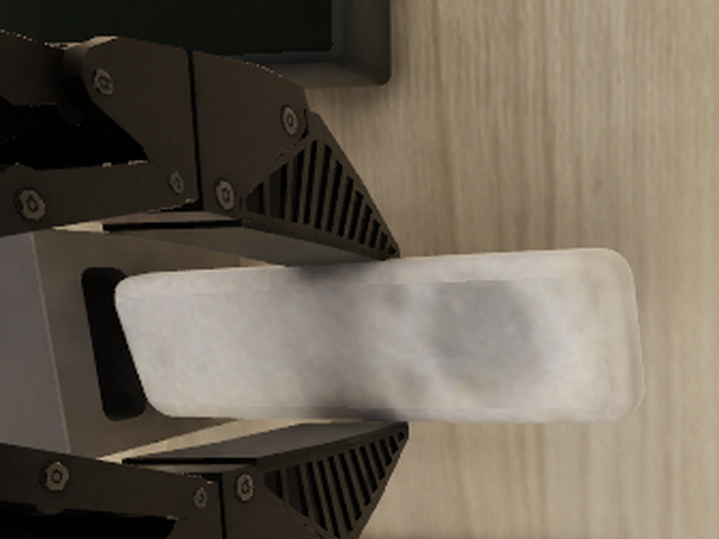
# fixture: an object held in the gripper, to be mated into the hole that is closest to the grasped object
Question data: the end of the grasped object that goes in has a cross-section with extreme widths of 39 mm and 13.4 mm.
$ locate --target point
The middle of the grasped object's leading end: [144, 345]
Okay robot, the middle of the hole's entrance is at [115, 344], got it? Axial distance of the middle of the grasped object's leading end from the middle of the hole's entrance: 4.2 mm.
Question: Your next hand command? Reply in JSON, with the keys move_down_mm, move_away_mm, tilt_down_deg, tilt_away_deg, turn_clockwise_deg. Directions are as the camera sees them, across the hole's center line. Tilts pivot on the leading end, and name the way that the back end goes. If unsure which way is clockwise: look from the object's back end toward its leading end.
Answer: {"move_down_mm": -0.4, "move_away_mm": -5.4, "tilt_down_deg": 0, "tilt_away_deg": 12, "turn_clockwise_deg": 10}
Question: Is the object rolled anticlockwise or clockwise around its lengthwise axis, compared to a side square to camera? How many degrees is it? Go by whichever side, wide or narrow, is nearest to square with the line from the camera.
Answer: 14° anticlockwise
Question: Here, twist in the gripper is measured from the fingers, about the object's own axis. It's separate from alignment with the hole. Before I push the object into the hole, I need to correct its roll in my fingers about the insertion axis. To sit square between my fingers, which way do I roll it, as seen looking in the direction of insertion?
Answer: Clockwise
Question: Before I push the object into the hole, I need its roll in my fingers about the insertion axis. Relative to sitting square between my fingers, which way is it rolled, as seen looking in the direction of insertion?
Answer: Counterclockwise
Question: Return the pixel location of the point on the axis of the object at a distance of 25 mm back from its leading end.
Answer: [213, 343]
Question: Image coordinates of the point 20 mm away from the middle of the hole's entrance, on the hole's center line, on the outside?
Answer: [182, 342]
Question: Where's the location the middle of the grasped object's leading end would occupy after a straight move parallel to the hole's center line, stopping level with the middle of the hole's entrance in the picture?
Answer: [131, 345]
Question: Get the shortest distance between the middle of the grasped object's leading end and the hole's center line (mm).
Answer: 5.4
